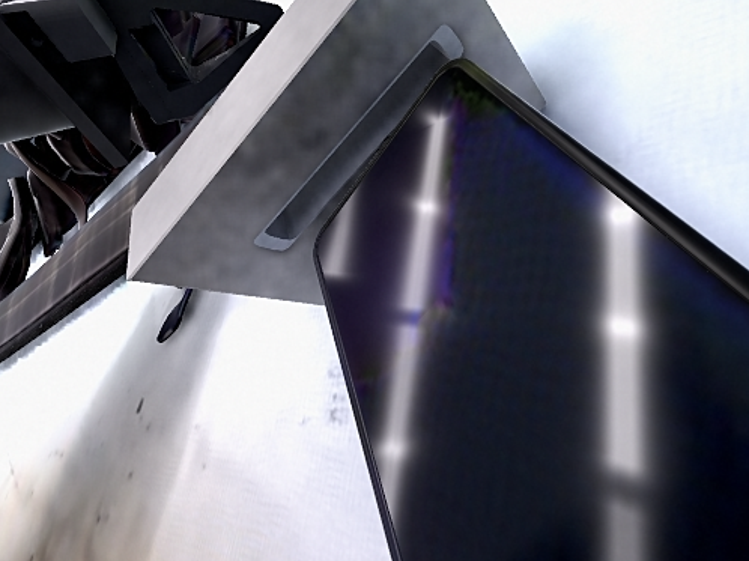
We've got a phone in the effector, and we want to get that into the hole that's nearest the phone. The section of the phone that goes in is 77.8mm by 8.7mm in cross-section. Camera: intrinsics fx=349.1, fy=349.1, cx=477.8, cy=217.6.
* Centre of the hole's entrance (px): (355, 149)
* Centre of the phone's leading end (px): (384, 159)
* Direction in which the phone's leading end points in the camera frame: [-0.47, -0.63, 0.62]
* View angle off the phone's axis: 36 degrees
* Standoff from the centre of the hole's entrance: 4.2 mm
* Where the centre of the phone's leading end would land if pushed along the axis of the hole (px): (379, 151)

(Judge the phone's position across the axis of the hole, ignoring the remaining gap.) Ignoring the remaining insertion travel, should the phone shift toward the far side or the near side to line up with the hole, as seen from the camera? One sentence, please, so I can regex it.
It should shift toward the near side.

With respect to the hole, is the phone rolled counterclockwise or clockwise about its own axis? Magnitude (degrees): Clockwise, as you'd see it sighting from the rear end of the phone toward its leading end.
Counterclockwise, 6 degrees

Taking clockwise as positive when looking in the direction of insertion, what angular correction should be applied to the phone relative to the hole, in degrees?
6°

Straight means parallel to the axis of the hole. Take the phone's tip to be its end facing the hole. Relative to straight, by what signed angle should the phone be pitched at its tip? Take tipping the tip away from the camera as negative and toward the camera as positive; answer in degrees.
+3°

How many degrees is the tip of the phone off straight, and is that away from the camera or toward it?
3°, away from the camera

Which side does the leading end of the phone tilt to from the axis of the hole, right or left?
Right

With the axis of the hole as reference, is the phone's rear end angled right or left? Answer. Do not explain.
Left
